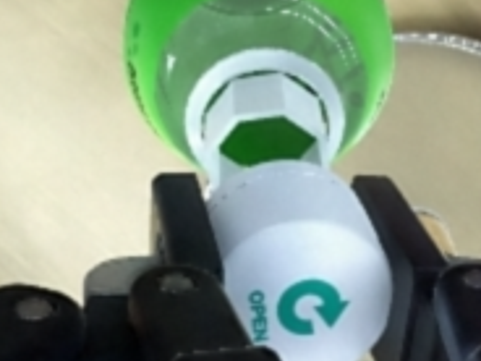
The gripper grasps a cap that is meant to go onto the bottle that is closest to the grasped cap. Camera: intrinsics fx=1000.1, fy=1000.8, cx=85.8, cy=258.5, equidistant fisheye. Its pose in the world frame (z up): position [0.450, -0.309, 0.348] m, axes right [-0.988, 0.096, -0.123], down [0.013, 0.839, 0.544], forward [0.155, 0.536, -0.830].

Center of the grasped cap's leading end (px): [278, 240]
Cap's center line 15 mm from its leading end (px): [295, 288]
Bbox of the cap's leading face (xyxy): [189, 159, 364, 315]
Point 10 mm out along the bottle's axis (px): [270, 193]
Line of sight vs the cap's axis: 31 degrees
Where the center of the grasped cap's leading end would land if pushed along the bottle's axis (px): [273, 168]
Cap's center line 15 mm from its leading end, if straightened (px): [282, 292]

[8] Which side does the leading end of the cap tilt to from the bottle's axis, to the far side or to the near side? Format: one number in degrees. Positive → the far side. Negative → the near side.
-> 2

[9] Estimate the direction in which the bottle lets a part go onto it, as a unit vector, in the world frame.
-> [0.00, 0.00, -1.00]

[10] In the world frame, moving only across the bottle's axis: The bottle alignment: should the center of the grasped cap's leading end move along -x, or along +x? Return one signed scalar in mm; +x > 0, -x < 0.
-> 0.8

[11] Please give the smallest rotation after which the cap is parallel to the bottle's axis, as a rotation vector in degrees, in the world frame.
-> [-2, 8, 0]

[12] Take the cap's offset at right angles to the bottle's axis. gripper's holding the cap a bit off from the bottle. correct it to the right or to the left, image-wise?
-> to the left

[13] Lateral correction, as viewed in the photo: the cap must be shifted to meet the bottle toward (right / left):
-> Left

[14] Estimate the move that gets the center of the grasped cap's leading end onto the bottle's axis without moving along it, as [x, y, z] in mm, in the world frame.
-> [0.8, -0.4, 0.0]

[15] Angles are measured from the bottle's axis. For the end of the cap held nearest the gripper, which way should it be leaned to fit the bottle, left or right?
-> left

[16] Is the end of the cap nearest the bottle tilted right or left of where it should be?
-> left
